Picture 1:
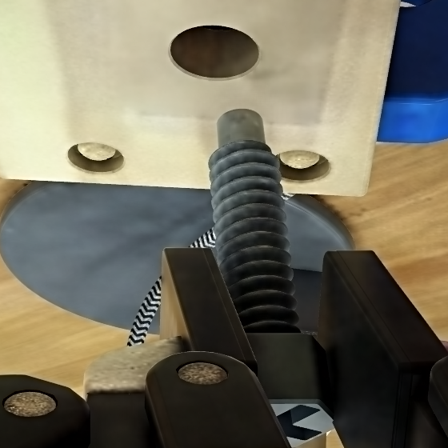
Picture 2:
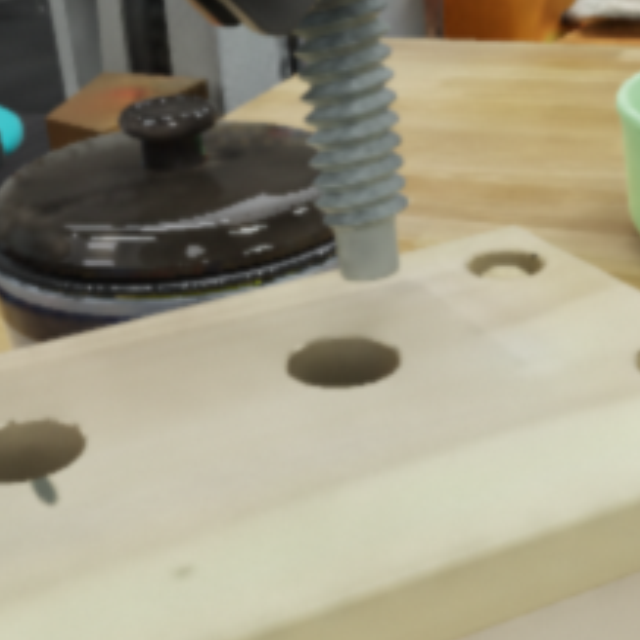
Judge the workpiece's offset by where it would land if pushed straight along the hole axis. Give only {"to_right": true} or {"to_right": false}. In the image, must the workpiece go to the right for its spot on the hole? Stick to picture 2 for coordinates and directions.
{"to_right": false}

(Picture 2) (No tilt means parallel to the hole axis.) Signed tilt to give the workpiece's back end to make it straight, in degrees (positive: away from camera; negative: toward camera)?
-7°

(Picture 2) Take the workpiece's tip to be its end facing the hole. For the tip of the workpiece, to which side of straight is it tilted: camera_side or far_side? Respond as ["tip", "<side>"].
["tip", "camera_side"]

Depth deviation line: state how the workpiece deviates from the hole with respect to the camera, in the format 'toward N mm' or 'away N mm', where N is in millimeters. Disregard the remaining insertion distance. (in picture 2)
away 6.8 mm

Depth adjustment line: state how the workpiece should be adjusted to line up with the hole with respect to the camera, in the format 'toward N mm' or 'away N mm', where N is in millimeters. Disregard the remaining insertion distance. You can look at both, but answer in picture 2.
toward 6.8 mm

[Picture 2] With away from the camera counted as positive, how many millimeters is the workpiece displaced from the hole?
6.8 mm

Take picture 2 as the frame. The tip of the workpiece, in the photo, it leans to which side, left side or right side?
right

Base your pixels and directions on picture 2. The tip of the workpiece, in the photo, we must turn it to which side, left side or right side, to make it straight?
left

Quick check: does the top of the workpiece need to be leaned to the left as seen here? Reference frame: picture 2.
No.
